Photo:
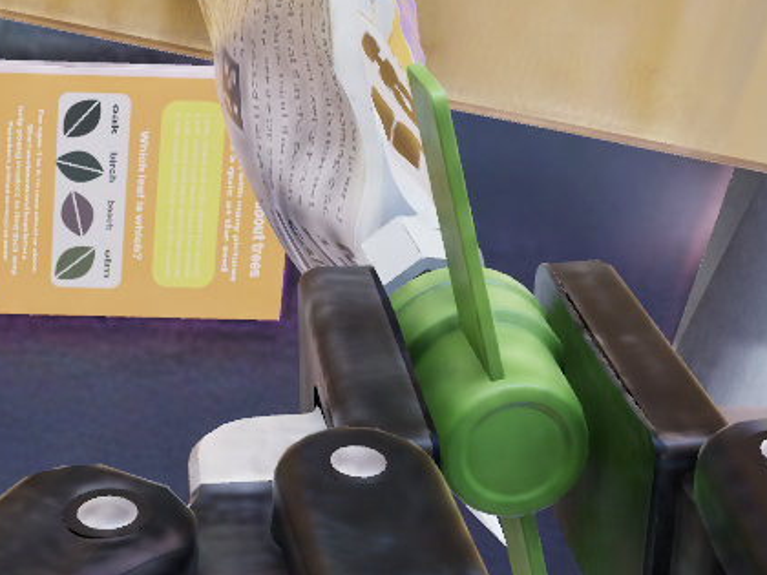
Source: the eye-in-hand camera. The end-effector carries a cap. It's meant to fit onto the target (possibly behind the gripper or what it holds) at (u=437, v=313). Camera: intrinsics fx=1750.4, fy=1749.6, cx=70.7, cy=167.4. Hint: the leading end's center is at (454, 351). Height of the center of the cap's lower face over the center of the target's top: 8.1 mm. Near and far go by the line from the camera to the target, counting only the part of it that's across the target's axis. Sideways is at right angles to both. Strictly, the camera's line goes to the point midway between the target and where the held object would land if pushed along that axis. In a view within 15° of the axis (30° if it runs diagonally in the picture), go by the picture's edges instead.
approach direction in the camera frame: [-0.02, -0.30, 0.95]
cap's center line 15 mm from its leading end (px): (501, 426)
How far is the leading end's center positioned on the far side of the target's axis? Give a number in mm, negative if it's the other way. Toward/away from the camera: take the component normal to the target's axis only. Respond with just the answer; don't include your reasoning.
0
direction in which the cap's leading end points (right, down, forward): [-0.07, -0.33, 0.94]
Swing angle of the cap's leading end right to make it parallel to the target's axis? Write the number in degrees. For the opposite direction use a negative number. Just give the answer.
1.2
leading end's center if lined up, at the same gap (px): (456, 346)
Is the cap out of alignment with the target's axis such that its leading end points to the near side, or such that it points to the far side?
near side
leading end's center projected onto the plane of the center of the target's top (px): (435, 318)
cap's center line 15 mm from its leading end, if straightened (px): (494, 421)
